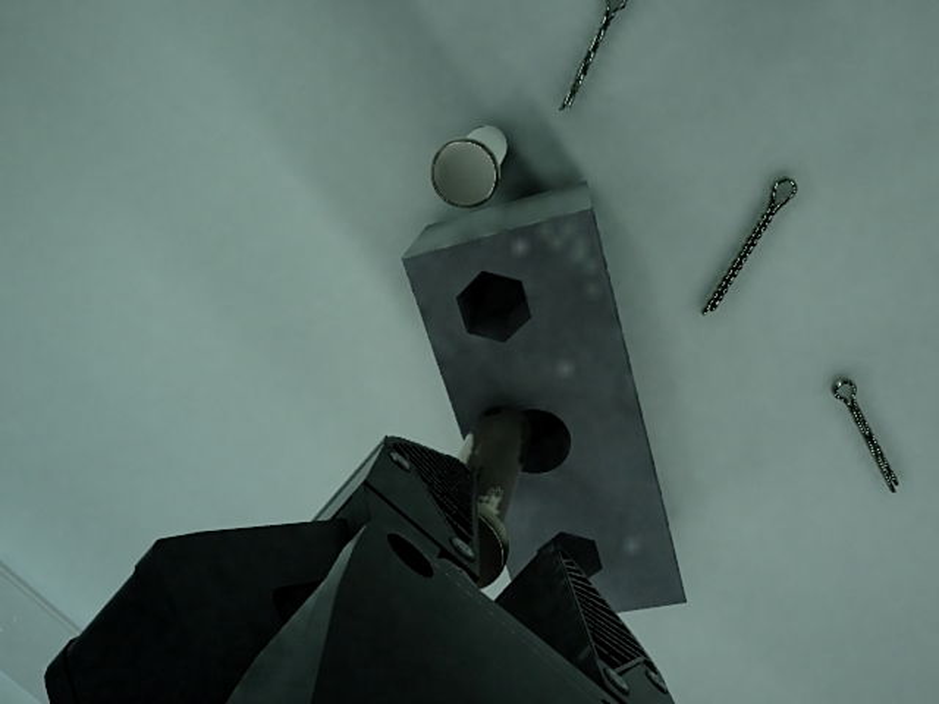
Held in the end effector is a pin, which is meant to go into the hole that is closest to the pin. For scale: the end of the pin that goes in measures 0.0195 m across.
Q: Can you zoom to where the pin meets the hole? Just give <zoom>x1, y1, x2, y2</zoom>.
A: <zoom>390, 320, 610, 540</zoom>
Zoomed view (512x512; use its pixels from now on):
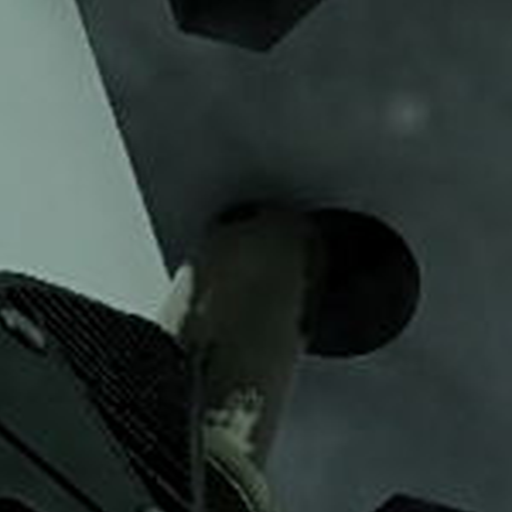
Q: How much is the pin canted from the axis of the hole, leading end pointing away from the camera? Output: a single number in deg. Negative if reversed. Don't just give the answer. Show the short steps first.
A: Leading end at [261, 262]
30 mm back along its center line: [215, 370]
If it were straight, that would be at [243, 379]
The difference has a component of 4.7 px nearer to the camera
At about 6.93 px/mm, that's 4.7 / 6.93 = 0.7 mm
Its back end leans asin(0.7 / 30) = 1° that way, so its leading end points further from the camera
Final answer: +1
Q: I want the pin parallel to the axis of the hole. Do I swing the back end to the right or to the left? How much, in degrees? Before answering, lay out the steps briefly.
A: Leading end at [261, 262]
30 mm back along its center line: [215, 370]
If it were straight, that would be at [243, 379]
The difference has a component of 28.7 px to the left
At about 8.12 px/mm, that's 28.7 / 8.12 = 3.5 mm
Its back end leans asin(3.5 / 30) = 7° that way, so its leading end points to the right
Final answer: Right, 7 degrees
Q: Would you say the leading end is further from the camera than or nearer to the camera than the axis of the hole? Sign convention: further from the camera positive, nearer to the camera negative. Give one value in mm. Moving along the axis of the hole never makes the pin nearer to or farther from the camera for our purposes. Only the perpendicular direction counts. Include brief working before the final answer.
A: Leading end at [261, 262], hole at [334, 284]
Gap along the axis ≈ 1.7 mm
Pushed straight in, it lands at [262, 256]
Its miss has a component of 19.5 px nearer to the camera
Scale that way ≈ 6.25 px/mm
Offset = 19.5 / 6.25 = 3.1 mm
Final answer: -3.1
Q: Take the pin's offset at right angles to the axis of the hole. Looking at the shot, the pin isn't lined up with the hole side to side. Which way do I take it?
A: Right
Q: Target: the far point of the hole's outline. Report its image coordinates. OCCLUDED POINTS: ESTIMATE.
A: [325, 357]
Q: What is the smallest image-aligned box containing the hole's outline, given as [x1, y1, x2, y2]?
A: [250, 208, 420, 357]
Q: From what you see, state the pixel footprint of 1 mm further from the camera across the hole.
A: 6.2
